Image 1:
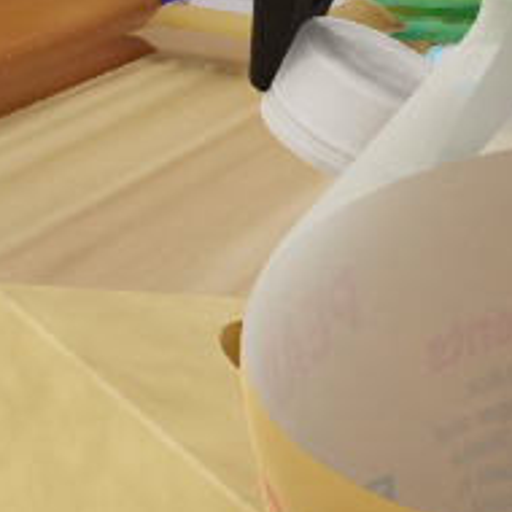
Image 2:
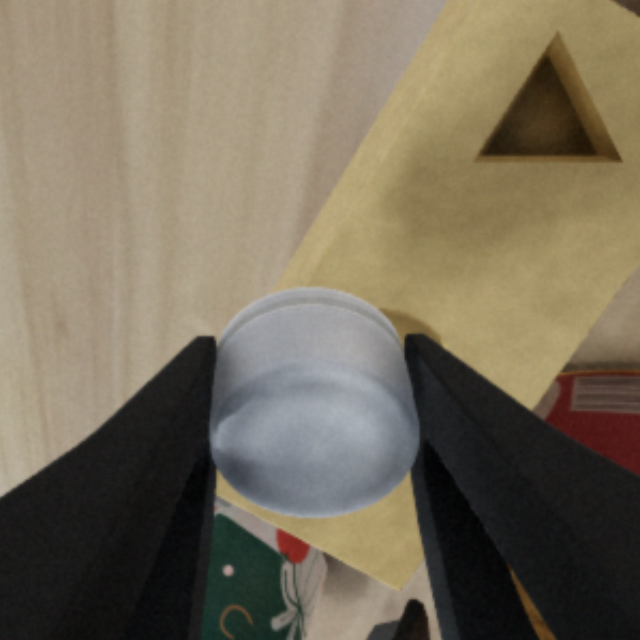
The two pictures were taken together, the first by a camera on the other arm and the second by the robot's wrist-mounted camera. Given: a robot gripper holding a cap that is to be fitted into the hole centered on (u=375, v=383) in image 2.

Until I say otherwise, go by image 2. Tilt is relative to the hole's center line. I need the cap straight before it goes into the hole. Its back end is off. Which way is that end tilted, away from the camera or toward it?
Away from the camera.

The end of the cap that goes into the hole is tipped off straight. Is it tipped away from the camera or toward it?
toward

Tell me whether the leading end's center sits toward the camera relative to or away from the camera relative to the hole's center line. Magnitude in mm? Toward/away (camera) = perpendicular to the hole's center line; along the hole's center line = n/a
22.6 mm toward

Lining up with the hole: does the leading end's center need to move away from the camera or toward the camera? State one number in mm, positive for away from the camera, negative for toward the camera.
+22.6
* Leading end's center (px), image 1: x=349, y=144
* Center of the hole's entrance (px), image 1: x=324, y=376
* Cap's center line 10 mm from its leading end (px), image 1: x=373, y=94
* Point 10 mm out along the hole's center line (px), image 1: x=352, y=324
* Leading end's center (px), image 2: x=309, y=367
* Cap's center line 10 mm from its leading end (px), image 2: x=312, y=415
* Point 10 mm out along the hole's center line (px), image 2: x=383, y=408
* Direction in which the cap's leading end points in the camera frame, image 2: [0.02, -0.40, 0.92]
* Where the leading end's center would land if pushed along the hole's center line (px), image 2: x=304, y=294
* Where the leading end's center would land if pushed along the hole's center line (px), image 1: x=268, y=301

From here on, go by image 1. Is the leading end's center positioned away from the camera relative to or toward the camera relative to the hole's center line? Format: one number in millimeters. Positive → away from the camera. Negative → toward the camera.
+21.4

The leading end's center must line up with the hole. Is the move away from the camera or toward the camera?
Toward
